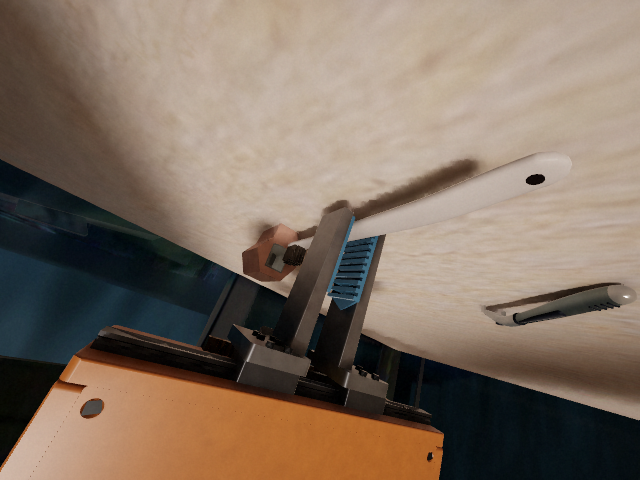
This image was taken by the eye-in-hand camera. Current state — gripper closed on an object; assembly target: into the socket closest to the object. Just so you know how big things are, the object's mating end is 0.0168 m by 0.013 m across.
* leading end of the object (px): [289, 255]
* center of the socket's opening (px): [278, 257]
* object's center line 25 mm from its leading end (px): [302, 251]
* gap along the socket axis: 19.7 mm
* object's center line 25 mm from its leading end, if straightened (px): [304, 252]
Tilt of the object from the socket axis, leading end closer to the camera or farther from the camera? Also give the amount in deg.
3.4° farther
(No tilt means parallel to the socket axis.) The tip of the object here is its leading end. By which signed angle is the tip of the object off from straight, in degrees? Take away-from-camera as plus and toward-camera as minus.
+3.4°
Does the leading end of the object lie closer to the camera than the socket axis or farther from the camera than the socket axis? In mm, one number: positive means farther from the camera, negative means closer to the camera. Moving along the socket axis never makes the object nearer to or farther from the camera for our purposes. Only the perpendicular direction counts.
1.5
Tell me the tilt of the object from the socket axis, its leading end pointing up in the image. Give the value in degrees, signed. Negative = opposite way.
-1.2
